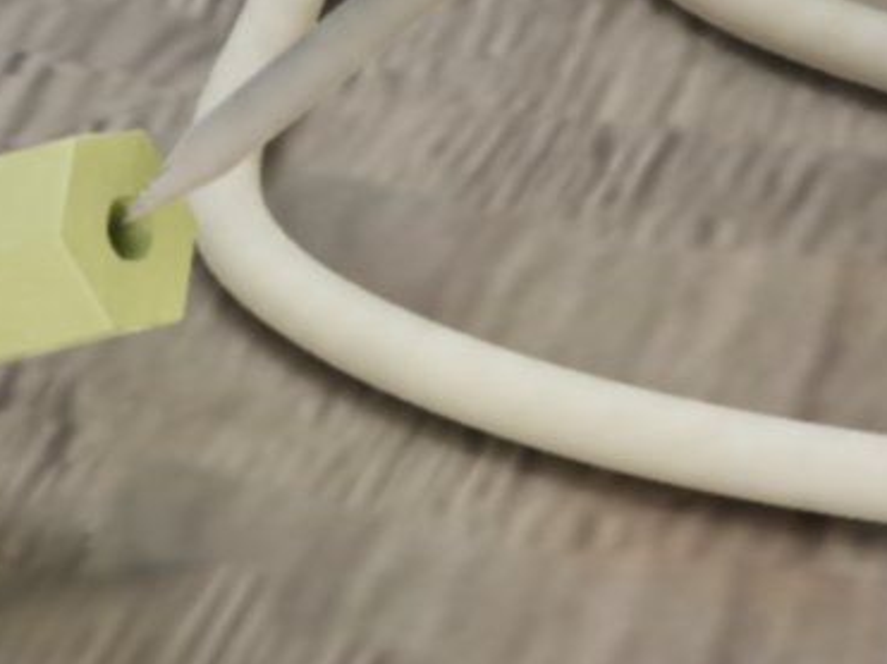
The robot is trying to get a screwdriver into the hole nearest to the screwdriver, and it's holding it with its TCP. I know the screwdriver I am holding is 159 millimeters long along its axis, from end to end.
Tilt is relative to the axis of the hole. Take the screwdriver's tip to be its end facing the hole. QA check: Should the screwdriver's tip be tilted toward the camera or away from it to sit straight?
The tip should be tilted 5.8° toward the camera.
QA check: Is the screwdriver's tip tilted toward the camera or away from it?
The tip is tilted 5.8° away from the camera.
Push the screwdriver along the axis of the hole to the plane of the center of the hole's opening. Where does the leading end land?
[124, 212]
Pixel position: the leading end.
[134, 210]
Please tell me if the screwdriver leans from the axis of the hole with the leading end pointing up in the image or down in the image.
down
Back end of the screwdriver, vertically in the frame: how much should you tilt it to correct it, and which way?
18.3°, down
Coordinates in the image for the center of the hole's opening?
[129, 228]
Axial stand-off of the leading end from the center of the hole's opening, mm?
1.2 mm
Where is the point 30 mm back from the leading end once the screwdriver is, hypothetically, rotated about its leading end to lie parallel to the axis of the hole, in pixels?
[378, 147]
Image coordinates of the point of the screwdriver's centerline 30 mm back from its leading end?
[322, 57]
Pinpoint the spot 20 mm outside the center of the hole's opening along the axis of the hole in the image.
[290, 187]
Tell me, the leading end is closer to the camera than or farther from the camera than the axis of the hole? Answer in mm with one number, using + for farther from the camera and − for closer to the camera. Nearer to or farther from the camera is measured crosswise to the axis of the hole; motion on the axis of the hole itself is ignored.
-0.2
